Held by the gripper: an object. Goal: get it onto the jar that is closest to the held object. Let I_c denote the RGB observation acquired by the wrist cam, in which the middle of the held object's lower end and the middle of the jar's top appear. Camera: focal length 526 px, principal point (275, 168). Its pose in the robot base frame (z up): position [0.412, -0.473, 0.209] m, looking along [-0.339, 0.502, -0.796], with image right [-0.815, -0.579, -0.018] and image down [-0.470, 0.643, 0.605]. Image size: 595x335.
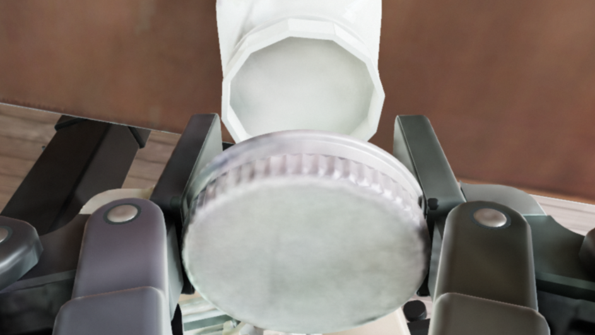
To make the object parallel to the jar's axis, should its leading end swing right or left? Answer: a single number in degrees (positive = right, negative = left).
-1.4
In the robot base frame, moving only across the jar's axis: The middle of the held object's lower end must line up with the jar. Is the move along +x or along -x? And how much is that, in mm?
1.9 mm +x
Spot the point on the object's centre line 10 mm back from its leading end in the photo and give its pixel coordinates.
(304, 267)
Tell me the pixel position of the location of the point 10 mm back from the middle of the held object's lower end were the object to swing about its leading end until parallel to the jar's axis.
(305, 264)
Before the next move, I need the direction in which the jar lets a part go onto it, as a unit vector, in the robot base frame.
[0.00, 0.00, -1.00]
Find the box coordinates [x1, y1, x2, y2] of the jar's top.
[220, 30, 383, 172]
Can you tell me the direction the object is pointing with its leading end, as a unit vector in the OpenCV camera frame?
[0.04, -0.66, 0.75]
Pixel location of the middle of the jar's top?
(301, 107)
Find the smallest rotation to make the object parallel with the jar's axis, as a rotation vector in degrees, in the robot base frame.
[4, 1, 0]
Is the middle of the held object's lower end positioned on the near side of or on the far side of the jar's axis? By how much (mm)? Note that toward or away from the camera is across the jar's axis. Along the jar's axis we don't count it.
3.7 mm to the far side
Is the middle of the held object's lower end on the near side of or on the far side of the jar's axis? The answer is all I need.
Far side
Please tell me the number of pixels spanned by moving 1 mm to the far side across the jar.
3.7
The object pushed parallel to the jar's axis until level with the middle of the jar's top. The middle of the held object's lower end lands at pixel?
(300, 121)
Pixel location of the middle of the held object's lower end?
(303, 224)
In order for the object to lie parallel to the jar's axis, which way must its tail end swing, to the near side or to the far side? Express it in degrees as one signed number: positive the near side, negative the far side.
3.7
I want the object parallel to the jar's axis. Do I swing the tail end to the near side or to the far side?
Near side
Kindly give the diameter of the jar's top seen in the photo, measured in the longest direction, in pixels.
163
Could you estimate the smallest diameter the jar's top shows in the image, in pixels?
141
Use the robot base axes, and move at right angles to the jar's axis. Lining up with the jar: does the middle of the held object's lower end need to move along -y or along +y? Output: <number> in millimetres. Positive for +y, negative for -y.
-3.2
